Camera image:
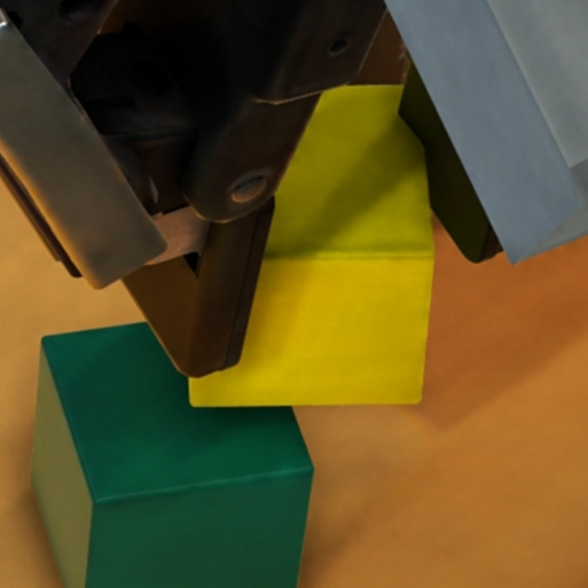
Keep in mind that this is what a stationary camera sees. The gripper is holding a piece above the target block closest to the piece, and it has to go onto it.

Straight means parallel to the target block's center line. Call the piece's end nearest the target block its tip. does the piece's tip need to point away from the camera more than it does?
no
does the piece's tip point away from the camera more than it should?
yes
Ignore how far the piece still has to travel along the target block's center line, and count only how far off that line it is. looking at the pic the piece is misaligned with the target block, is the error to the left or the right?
to the right
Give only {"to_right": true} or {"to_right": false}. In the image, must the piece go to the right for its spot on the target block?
{"to_right": false}
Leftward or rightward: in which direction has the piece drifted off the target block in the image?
Rightward
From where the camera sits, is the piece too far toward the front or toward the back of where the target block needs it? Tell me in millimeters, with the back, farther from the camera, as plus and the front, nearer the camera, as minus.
+9.1 mm
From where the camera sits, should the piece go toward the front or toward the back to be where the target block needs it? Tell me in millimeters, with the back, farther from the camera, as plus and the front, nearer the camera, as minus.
-9.1 mm
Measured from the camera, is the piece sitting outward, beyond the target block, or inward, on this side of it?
Outward
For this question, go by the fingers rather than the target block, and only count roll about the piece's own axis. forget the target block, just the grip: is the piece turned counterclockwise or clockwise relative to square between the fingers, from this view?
clockwise
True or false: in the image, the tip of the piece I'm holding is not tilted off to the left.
True
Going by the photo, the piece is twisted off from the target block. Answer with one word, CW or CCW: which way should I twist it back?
CCW
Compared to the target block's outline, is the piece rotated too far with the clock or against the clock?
with
